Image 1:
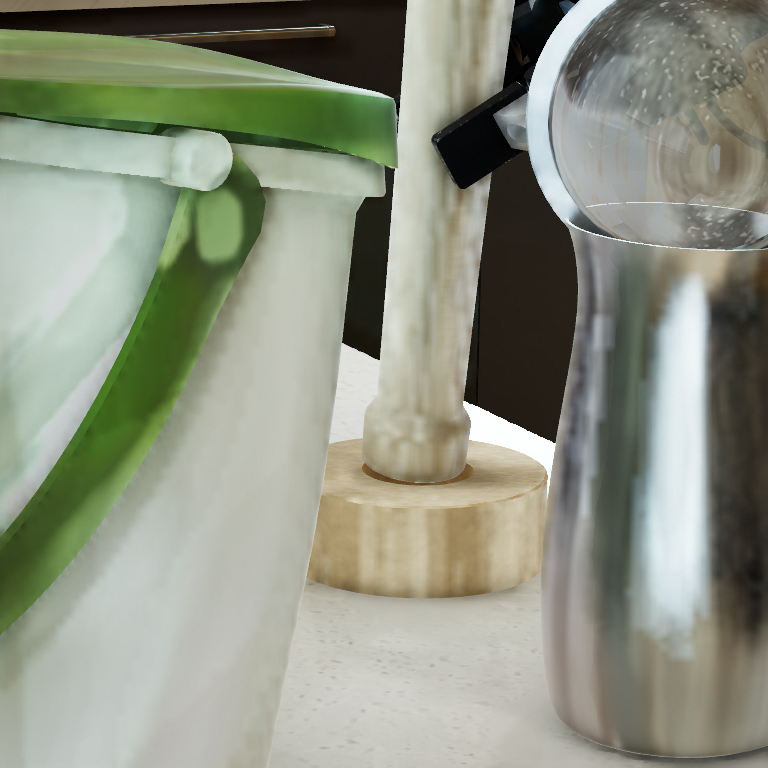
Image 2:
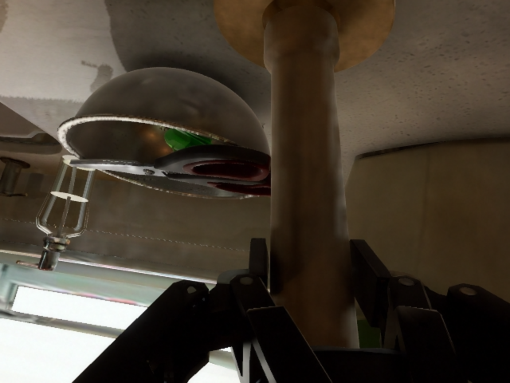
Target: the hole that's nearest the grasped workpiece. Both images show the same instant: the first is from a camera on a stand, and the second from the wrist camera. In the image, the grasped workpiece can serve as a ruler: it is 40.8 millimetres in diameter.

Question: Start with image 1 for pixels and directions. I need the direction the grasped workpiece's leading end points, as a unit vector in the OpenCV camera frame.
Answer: [-0.09, 0.93, 0.37]

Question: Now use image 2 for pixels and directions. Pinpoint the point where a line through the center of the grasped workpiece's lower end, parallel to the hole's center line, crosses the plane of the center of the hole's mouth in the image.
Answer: [300, 27]

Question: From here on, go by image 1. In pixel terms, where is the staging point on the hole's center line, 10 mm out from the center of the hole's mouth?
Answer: [418, 443]

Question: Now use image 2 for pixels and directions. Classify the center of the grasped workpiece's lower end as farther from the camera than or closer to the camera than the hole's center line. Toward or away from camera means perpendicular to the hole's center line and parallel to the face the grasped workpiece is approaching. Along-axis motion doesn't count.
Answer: Farther

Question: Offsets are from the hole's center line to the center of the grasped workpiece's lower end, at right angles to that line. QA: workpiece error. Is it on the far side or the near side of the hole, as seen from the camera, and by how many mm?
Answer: Far side, 2 mm

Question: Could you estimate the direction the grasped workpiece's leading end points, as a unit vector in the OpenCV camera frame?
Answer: [0.00, -0.95, 0.30]

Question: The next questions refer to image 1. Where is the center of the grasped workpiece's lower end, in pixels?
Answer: [413, 462]

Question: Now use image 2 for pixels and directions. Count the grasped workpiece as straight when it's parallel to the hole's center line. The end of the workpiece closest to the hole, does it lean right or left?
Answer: It leans left.

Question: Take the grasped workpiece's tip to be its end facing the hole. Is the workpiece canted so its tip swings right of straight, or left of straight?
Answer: Left

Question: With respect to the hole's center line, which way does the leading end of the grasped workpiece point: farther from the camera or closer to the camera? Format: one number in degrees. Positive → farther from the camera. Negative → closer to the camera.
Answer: 1

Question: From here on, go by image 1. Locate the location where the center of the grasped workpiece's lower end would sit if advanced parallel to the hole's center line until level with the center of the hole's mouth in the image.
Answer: [412, 470]

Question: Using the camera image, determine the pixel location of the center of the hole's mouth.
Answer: [417, 469]

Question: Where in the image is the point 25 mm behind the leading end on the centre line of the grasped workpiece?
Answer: [419, 401]

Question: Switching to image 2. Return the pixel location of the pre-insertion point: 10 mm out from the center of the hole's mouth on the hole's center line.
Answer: [298, 39]

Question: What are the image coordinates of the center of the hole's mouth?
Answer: [300, 24]

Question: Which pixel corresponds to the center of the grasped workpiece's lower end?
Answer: [300, 31]

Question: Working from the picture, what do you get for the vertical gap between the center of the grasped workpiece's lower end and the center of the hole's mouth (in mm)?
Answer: 3

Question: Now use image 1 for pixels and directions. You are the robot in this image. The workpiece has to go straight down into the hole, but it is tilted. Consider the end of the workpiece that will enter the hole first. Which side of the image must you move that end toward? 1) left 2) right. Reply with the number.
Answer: 2

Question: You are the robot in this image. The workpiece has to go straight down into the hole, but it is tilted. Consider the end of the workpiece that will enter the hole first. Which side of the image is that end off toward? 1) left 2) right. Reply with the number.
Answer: 1
